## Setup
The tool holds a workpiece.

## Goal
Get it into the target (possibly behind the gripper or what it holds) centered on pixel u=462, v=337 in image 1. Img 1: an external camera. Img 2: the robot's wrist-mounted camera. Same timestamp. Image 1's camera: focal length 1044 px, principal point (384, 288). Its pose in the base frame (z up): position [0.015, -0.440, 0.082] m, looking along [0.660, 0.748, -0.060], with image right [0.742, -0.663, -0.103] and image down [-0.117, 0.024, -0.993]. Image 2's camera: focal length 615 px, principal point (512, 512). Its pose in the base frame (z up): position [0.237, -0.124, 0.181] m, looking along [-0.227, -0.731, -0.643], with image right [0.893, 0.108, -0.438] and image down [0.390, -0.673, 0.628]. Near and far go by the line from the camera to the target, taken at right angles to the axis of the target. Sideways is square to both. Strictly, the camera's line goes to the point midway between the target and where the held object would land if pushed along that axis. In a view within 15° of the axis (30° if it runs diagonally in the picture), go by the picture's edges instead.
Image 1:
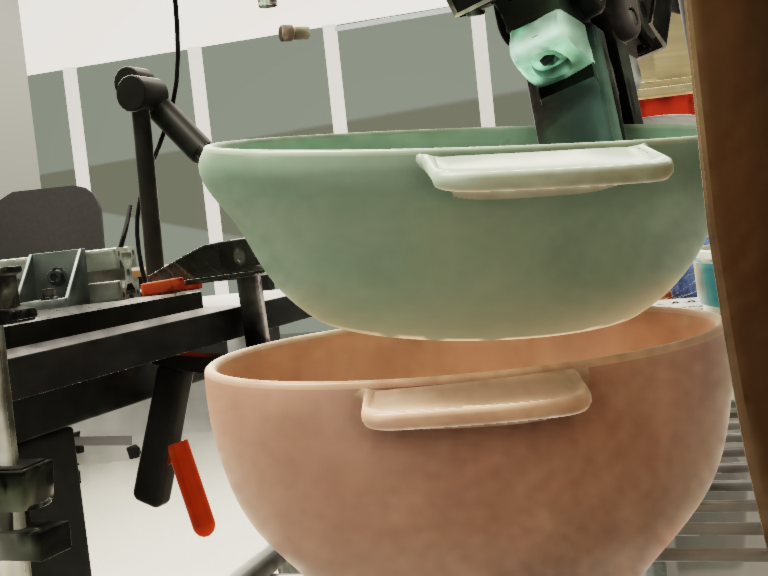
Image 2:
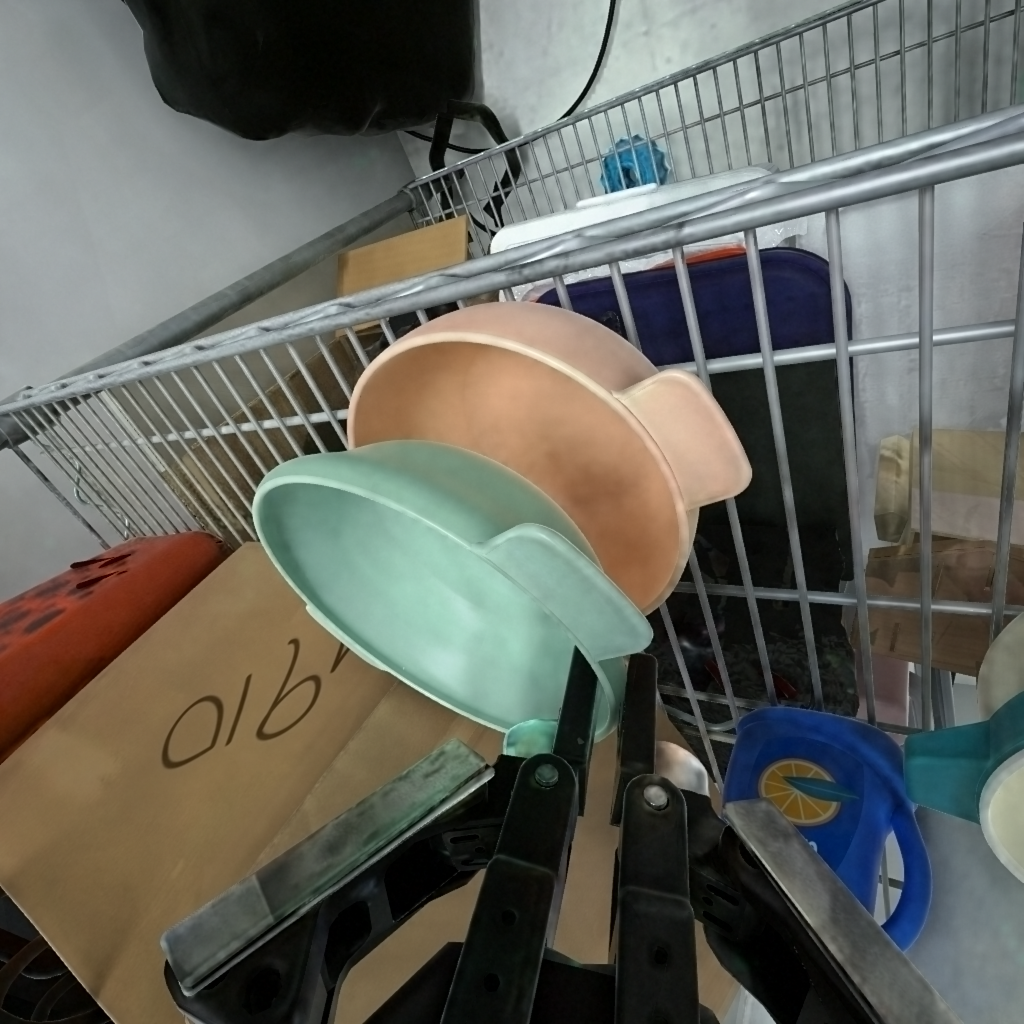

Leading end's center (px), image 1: (475, 303)
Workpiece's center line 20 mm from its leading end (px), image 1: (473, 216)
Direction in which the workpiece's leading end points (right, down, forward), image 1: [0.03, 0.98, 0.18]
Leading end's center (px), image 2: (487, 535)
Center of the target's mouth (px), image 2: (501, 507)
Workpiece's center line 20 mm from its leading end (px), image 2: (454, 582)
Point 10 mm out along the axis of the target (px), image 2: (487, 527)
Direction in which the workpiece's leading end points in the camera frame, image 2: [0.47, -0.70, 0.53]
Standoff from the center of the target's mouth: 8 mm
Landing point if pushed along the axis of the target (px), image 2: (498, 518)
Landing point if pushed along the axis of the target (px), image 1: (478, 338)
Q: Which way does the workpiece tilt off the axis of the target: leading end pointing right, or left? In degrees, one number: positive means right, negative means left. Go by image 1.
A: -4
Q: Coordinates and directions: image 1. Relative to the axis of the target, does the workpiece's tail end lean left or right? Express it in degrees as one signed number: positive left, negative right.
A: -4
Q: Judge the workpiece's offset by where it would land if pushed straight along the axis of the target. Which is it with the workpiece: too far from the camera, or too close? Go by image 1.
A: Too close to the camera, 4 mm.
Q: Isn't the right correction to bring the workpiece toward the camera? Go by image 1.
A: No
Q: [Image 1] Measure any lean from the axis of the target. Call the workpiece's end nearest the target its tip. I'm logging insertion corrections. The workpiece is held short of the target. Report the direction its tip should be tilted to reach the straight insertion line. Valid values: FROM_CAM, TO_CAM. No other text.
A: TO_CAM
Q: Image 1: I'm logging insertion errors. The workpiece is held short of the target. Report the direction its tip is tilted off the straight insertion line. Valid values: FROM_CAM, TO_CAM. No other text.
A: FROM_CAM
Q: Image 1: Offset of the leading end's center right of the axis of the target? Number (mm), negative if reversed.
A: 4
